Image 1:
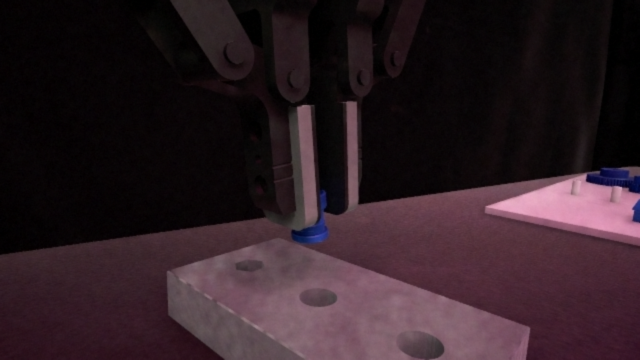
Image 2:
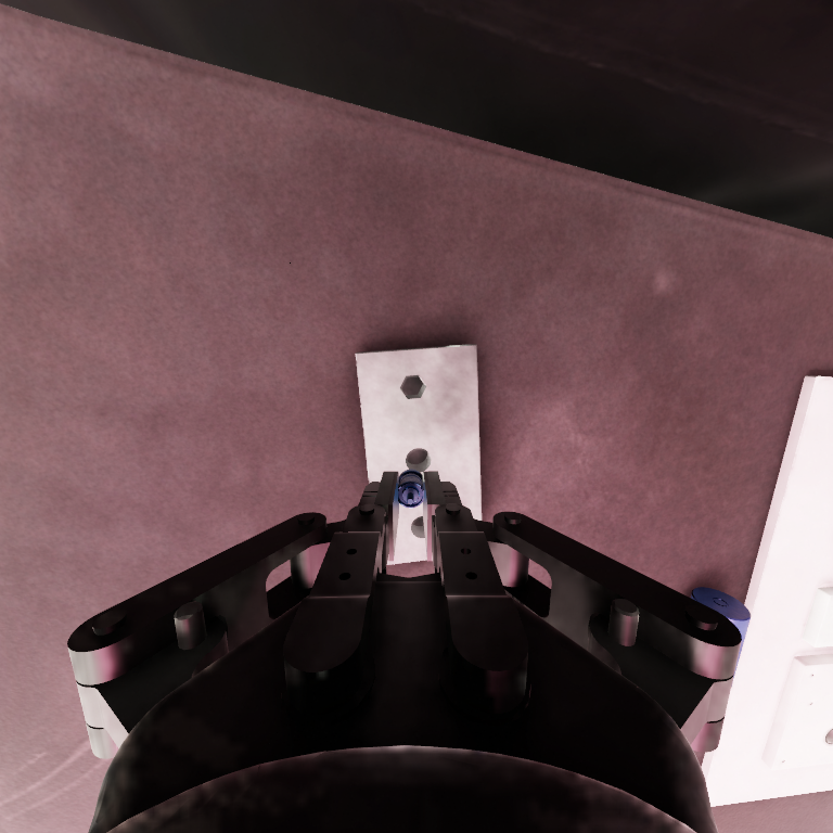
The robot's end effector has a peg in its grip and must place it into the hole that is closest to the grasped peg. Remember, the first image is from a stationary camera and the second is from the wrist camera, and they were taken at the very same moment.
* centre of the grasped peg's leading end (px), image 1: [310, 236]
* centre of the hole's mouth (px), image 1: [318, 297]
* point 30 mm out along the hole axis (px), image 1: [320, 220]
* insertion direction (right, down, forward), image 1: [-0.03, 0.98, 0.17]
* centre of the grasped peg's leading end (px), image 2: [411, 481]
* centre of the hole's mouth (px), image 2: [418, 460]
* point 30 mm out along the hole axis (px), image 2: [425, 481]
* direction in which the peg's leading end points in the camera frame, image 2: [0.00, -0.19, 0.98]
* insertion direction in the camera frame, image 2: [-0.11, -0.21, 0.97]
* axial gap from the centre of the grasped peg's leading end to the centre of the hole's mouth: 26 mm
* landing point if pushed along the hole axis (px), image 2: [406, 463]
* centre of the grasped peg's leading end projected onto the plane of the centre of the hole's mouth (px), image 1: [308, 304]
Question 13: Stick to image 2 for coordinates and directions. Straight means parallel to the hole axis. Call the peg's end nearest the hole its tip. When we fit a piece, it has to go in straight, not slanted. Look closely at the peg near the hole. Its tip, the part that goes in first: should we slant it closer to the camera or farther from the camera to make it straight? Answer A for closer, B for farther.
A
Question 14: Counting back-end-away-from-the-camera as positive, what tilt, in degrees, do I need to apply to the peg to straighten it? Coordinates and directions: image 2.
3 degrees
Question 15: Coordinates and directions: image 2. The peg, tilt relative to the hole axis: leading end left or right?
right
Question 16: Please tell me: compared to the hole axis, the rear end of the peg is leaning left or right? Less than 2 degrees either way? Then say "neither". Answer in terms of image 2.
left
